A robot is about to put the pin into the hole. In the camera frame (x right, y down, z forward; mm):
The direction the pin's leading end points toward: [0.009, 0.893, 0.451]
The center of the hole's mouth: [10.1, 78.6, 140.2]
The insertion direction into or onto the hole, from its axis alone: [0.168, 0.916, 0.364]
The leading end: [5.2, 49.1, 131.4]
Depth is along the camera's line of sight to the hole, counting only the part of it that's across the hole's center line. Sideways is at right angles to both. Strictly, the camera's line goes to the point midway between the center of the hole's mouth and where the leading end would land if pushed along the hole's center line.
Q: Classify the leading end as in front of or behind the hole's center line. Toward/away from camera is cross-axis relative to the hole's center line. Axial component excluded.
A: Behind
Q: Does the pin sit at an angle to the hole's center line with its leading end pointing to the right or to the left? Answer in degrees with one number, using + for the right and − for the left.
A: -9
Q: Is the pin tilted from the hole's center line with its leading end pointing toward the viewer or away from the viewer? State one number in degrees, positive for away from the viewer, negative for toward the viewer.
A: 6
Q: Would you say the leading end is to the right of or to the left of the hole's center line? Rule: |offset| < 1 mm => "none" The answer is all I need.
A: none
